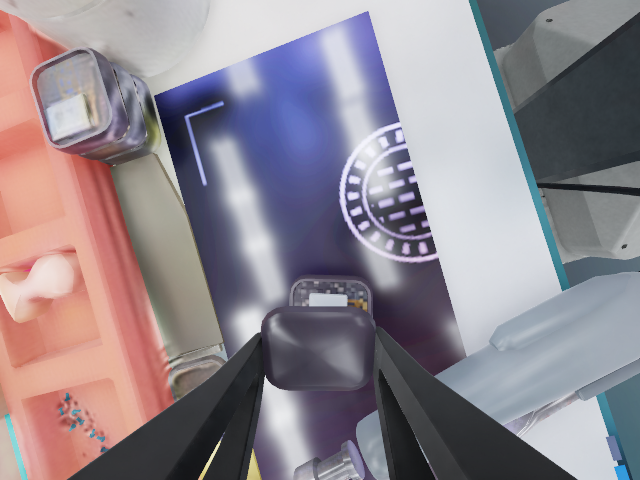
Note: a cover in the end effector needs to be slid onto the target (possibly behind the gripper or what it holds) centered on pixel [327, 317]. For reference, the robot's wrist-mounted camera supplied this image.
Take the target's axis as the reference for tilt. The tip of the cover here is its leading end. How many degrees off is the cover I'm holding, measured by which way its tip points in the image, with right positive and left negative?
-10°
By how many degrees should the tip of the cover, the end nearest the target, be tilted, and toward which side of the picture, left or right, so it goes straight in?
10° to the right
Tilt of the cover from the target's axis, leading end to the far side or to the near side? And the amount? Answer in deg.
12 degrees to the near side
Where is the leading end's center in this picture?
(318, 347)
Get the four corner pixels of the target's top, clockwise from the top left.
(308, 293), (347, 295), (346, 342), (307, 339)
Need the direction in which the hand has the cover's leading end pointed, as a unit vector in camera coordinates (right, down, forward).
[0.01, -0.27, 0.96]
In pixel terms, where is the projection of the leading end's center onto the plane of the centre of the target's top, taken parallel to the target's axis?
(327, 316)
